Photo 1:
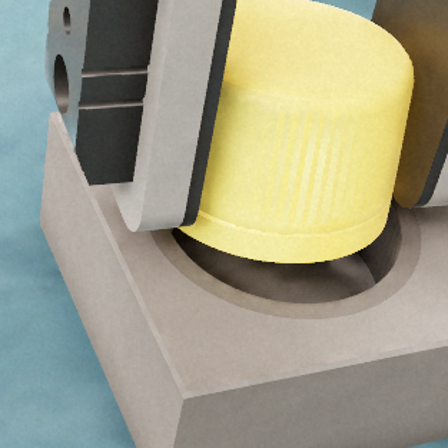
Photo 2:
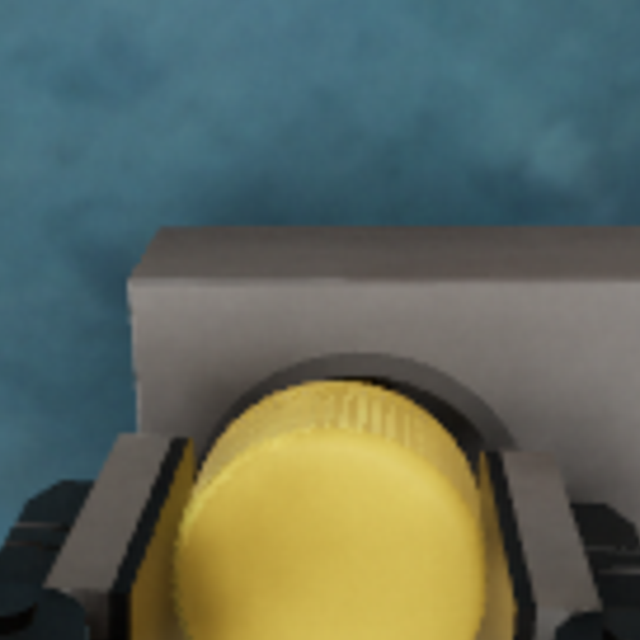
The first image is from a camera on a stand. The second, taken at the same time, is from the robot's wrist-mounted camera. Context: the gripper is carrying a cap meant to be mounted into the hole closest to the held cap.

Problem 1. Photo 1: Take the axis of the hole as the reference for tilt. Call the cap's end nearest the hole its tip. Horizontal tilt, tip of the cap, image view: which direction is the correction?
Left

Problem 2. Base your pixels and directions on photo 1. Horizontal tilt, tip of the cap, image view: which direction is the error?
Right

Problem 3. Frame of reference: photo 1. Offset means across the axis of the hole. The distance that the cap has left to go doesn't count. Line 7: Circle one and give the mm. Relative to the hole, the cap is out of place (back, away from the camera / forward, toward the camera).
Forward, toward the camera, 0.8 mm

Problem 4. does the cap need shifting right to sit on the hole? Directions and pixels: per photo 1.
yes

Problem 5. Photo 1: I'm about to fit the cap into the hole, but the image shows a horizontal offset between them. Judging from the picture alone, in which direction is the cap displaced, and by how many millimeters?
Left, 2.3 mm.

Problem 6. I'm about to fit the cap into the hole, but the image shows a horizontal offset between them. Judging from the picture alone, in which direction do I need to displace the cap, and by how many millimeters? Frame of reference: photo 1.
Right, 2.3 mm.

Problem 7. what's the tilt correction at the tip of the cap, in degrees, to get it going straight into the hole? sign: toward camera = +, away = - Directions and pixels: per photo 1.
-9°
